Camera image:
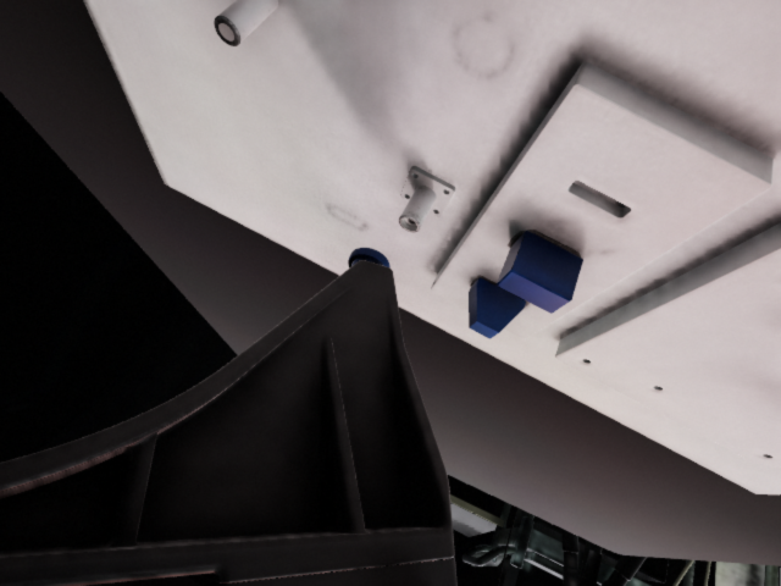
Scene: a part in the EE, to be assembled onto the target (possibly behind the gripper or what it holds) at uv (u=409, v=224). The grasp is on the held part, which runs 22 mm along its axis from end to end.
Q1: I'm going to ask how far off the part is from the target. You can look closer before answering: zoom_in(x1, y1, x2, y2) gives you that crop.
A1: zoom_in(340, 160, 470, 290)
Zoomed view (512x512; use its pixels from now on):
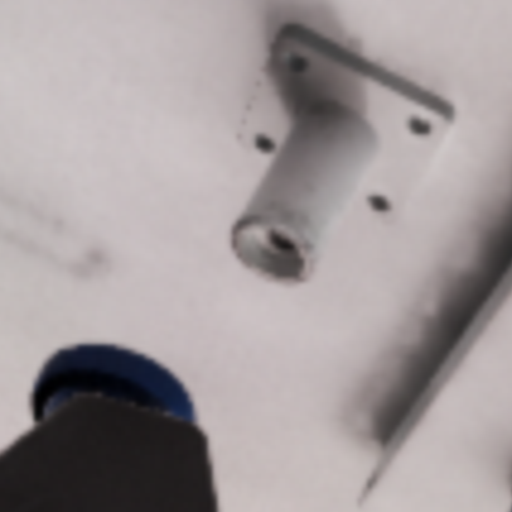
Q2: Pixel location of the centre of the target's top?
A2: (271,254)
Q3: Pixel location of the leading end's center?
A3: (118,397)
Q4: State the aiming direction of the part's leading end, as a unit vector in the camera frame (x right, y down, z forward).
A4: [0.26, -0.77, 0.58]
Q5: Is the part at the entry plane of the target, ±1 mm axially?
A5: No
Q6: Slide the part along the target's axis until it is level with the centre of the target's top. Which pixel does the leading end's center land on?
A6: (199,258)
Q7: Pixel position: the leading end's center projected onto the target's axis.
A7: (191,398)
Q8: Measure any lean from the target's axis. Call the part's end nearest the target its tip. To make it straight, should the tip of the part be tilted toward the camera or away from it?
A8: The tip should be tilted 10° toward the camera.
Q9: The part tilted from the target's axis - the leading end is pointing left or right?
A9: Left
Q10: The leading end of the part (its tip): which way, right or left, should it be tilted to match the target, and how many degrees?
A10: Right, 7°
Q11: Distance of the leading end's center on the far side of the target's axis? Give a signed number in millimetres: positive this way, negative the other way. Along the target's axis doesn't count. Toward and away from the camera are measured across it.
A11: 6.1
